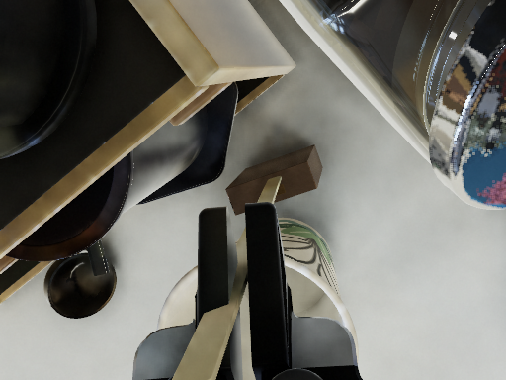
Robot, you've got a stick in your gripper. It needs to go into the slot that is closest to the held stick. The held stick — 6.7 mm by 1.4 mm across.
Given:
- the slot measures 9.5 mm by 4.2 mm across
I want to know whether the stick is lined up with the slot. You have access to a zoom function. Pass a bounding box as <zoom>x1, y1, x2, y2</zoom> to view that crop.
<zoom>220, 140, 320, 240</zoom>
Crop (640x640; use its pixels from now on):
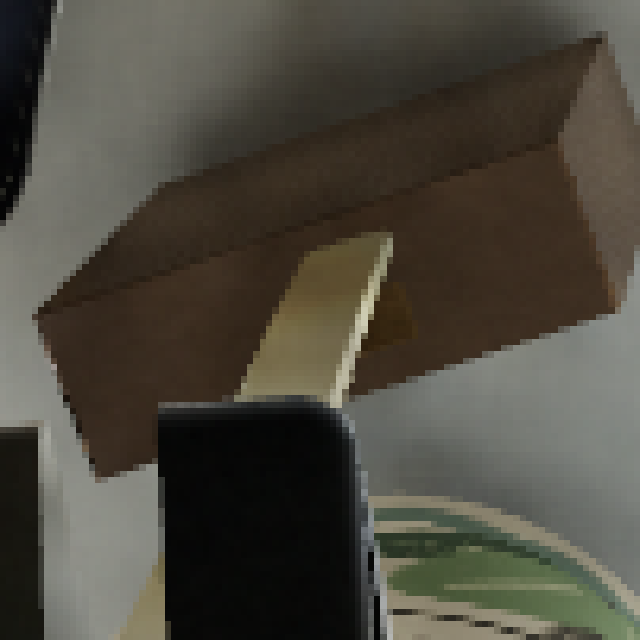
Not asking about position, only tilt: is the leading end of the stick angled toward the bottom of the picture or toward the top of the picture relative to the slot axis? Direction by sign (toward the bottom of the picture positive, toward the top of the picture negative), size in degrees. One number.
3
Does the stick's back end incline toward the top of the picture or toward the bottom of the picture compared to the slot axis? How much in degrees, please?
3° up
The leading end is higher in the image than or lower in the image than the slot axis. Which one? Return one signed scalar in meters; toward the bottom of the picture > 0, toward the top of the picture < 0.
-0.0070
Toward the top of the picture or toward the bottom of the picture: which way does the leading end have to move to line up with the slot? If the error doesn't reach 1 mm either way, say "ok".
down
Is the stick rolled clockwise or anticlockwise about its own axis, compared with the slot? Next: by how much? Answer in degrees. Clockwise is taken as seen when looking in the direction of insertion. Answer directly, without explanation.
3° clockwise
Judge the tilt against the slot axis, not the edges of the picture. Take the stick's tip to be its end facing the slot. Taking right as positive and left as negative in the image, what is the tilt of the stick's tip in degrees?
-4°
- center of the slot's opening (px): (347, 329)
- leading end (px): (349, 248)
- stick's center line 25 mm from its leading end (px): (329, 298)
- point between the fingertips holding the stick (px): (150, 555)
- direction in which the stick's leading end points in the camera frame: [0.09, -0.16, 0.98]
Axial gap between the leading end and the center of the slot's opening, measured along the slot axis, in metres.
Can't tell exactly from nearly end-on: roughly 0.0000 to 0.0290 m. A side view would settle it.
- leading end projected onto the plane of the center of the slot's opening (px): (354, 241)
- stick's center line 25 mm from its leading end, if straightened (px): (305, 316)
